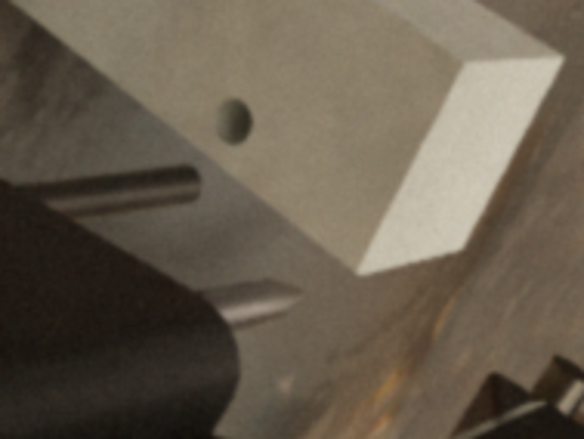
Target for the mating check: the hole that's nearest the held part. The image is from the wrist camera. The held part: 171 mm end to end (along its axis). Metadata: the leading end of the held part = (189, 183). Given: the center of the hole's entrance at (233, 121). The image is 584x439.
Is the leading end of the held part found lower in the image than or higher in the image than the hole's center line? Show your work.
Leading end at (189, 183), hole at (233, 121)
Gap along the axis ≈ 14.5 mm
Pushed straight in, it lands at (251, 175)
Its miss has a component of 55.0 px down in the image
Scale that way ≈ 7.63 px/mm
Offset = 55.0 / 7.63 = 7.2 mm
Answer: Lower
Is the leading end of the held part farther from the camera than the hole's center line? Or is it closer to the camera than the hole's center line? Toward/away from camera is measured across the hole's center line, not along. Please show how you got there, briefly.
Leading end at (189, 183), hole at (233, 121)
Gap along the axis ≈ 14.5 mm
Pushed straight in, it lands at (251, 175)
Its miss has a component of 11.8 px closer to the camera
Scale that way ≈ 6.24 px/mm
Offset = 11.8 / 6.24 = 1.9 mm
Answer: Closer
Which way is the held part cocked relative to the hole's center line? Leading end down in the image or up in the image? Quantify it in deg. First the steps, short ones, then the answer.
Leading end at (189, 183)
20 mm back along its center line: (89, 193)
If it were straight, that would be at (90, 197)
The difference has a component of 4.4 px up in the image
At about 8.82 px/mm, that's 4.4 / 8.82 = 0.5 mm
Its tail end leans asin(0.5 / 20) = 1° that way, so its leading end points down in the image
Answer: Down, 1°
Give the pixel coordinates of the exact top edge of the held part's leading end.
(186, 163)
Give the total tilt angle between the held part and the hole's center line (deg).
1°
